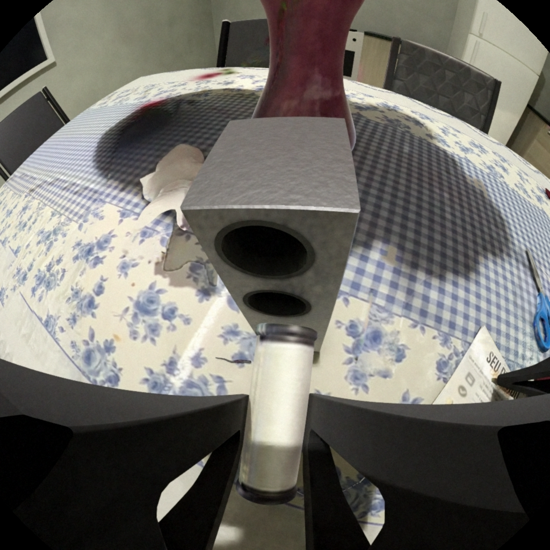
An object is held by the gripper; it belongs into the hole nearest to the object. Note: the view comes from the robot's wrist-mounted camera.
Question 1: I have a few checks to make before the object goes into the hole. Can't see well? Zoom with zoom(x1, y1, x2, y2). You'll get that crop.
zoom(140, 210, 480, 550)
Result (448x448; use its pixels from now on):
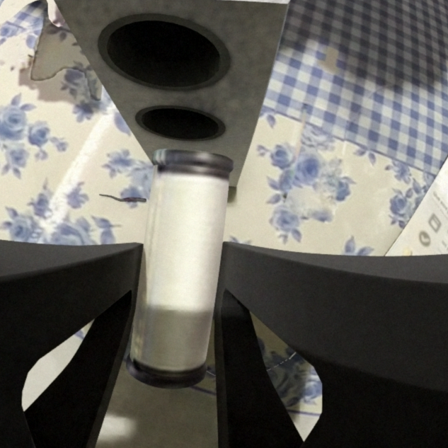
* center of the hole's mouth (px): [179, 125]
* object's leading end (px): [193, 156]
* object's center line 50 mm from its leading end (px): [170, 342]
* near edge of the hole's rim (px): [181, 109]
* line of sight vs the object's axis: 82 degrees
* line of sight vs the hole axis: 68 degrees
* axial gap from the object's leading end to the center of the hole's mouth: 9.5 mm
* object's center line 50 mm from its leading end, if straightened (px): [165, 352]
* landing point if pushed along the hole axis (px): [197, 122]
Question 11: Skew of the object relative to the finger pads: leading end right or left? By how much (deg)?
0 degrees
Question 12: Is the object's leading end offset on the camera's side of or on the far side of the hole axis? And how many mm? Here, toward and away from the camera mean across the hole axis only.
camera's side, 4.0 mm
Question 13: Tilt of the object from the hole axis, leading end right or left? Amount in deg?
left, 1 degree
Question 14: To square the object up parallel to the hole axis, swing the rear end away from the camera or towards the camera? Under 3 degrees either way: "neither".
towards
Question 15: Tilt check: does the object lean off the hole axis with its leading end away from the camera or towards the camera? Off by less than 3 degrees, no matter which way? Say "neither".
towards
